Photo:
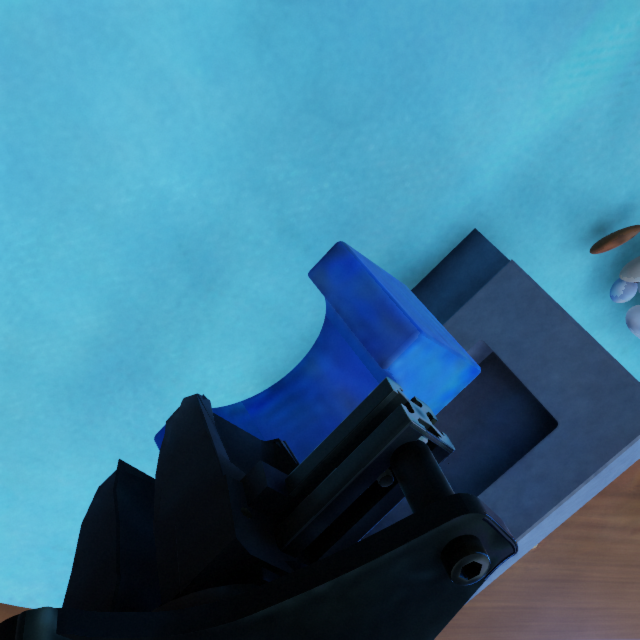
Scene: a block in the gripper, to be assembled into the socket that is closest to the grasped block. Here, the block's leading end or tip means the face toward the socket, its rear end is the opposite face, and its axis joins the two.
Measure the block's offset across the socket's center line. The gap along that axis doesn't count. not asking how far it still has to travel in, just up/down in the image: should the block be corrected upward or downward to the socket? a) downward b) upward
a

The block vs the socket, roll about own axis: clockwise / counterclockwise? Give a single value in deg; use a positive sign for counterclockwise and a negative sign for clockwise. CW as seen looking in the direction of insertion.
0.9

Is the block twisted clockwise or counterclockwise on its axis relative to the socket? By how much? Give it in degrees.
counterclockwise, 0.9°

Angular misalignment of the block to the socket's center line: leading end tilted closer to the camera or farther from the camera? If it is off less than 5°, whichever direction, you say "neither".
neither

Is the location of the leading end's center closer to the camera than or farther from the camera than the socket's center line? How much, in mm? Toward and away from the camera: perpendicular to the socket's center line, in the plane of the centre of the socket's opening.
farther, 4 mm
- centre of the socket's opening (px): [432, 457]
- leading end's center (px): [350, 416]
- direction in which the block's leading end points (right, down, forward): [0.53, 0.30, 0.79]
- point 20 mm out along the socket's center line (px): [399, 446]
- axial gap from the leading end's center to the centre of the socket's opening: 39 mm
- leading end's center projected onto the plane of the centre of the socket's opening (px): [420, 443]
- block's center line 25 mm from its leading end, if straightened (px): [289, 393]
